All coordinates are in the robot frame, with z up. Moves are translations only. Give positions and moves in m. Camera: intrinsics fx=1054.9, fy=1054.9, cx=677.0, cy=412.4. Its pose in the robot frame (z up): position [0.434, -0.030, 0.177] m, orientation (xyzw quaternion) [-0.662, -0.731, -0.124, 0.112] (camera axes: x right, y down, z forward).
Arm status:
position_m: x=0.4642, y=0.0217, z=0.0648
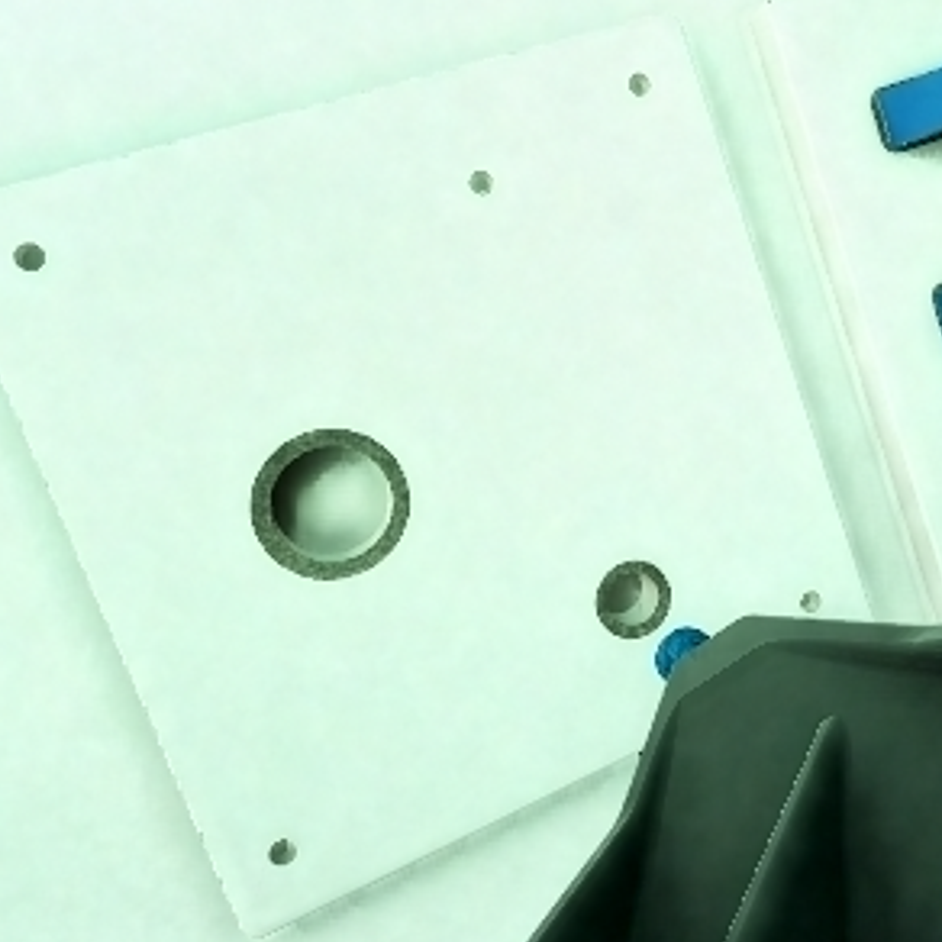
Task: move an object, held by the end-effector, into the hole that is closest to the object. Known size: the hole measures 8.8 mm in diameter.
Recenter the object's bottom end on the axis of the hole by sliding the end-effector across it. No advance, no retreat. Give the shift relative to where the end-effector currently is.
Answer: x=-0.0017, y=0.0017, z=0.0000

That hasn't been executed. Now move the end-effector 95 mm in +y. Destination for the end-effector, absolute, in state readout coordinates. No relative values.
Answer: x=0.4642, y=0.1167, z=0.0648
